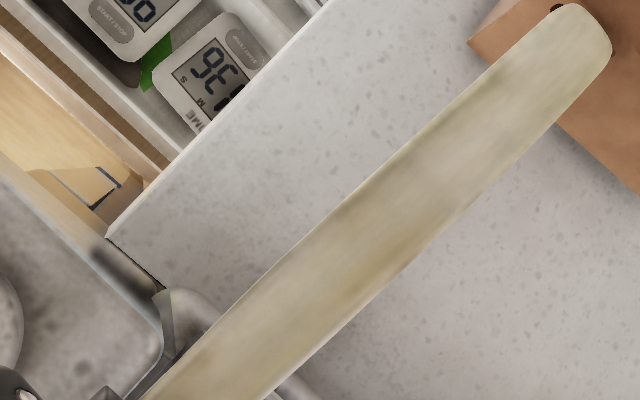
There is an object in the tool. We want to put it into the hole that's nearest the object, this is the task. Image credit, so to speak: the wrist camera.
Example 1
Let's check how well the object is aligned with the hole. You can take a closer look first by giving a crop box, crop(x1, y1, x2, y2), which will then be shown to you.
crop(350, 0, 640, 290)
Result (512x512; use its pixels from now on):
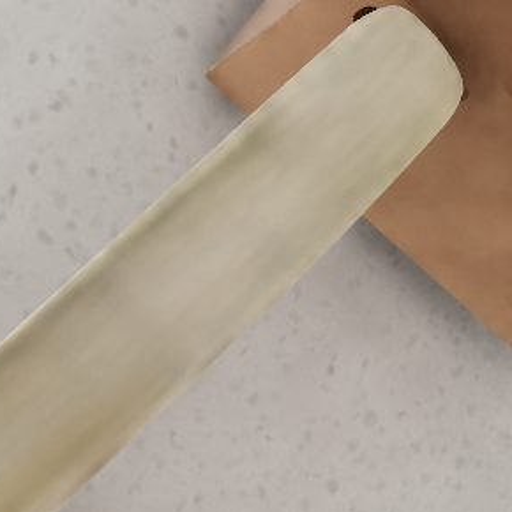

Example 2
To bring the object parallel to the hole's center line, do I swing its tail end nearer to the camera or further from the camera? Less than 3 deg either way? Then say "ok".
further

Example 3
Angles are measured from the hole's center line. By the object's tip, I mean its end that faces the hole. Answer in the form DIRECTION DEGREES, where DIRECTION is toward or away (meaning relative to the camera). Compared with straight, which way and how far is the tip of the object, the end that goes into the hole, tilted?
away 8

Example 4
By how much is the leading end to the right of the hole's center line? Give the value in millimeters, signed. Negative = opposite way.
+1.4

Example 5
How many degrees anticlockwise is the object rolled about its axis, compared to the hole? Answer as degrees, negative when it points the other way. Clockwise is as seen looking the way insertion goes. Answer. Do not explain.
0

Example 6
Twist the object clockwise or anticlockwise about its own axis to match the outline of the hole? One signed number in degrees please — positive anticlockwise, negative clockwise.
0

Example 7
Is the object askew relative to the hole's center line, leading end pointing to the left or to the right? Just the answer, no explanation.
right

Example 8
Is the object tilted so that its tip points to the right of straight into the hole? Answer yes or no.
yes

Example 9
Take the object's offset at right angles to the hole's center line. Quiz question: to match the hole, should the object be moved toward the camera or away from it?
Away from it

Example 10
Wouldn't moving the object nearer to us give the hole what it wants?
No

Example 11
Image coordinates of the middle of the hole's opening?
(410, 56)

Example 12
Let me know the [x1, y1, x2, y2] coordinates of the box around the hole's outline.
[353, 7, 469, 103]

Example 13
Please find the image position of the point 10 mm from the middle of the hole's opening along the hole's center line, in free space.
(378, 97)

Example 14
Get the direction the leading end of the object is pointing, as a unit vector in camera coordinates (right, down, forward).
[0.72, -0.66, 0.23]

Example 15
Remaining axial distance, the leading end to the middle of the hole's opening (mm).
6.3 mm

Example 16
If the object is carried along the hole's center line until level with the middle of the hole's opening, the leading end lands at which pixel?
(452, 14)
